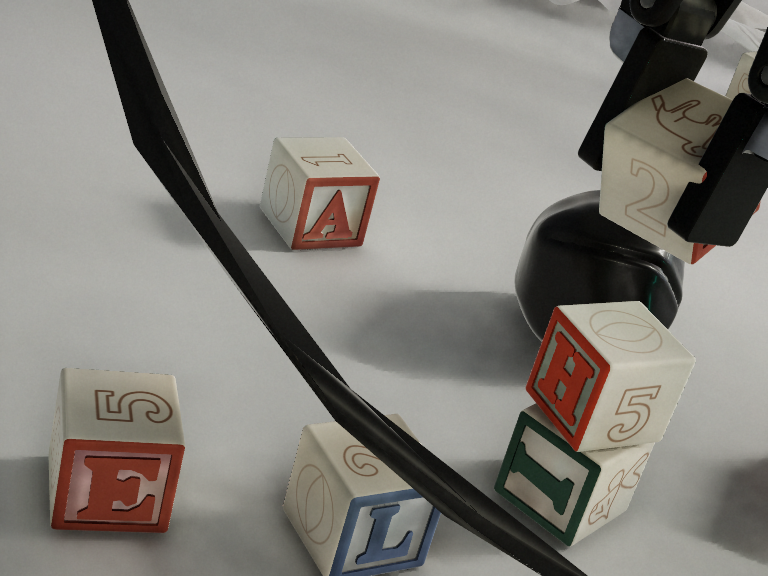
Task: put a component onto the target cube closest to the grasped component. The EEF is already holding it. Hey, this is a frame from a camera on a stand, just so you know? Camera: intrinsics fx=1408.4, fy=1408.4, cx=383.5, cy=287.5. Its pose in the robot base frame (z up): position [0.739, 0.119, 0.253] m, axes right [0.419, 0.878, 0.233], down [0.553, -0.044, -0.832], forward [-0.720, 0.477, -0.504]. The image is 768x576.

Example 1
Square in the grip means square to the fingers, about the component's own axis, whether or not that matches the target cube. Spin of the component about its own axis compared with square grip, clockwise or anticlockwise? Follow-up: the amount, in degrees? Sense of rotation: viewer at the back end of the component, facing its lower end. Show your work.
Across its lower end, its midline runs from [631, 187] to [727, 239]
Square in the fingers, that would run from [639, 182] to [719, 244]
So it's rolled about 11° anticlockwise
Answer: anticlockwise, 11 deg
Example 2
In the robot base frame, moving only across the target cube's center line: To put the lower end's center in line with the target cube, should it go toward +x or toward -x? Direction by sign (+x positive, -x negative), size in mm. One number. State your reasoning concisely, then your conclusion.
Move to the right ≈ -1.5 mm, along [0.71, 0.71, 0.00]
Move away from the viewer ≈ 1.2 mm, along [-0.71, 0.71, 0.00]
x: -1.5 × 0.71 + 1.2 × -0.71 = -1.9 mm
Answer: -1.9
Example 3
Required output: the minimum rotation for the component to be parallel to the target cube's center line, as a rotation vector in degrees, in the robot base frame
[-21, -4, 0]
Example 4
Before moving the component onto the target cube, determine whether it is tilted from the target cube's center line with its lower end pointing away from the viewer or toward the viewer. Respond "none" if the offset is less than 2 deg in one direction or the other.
away
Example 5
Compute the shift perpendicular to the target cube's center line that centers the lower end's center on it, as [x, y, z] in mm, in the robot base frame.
[-1.9, -0.2, 0.0]
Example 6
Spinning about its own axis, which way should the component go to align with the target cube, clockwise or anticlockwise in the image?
It should go clockwise.
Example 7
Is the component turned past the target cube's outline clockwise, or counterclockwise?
counterclockwise
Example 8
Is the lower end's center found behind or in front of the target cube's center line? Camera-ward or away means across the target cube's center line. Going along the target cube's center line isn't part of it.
in front
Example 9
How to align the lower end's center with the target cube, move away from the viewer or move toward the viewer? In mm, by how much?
away, 1.2 mm
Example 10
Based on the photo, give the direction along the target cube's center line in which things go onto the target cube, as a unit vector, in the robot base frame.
[0.00, 0.00, -1.00]
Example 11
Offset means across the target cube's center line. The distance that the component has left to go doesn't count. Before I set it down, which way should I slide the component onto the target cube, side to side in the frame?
Left
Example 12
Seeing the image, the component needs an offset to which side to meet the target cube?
The left
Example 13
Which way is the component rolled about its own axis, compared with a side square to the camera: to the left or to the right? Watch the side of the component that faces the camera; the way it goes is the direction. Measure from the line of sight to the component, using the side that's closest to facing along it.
left
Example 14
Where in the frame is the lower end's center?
[678, 212]
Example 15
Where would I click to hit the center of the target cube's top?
[626, 331]
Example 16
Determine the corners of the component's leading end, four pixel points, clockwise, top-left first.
[596, 214], [665, 161], [761, 210], [692, 268]
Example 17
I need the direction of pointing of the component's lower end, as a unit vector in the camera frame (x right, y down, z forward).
[0.07, 0.72, 0.69]
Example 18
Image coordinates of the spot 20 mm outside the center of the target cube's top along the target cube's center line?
[649, 271]
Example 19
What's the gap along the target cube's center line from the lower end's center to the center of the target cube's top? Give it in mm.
39.5 mm
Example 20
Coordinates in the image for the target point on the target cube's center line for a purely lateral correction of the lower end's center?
[673, 209]
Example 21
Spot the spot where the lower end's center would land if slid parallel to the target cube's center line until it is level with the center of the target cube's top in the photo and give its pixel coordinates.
[630, 335]
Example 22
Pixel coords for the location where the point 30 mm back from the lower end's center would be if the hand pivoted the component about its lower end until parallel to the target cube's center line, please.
[718, 110]
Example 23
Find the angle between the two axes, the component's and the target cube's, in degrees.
21 deg
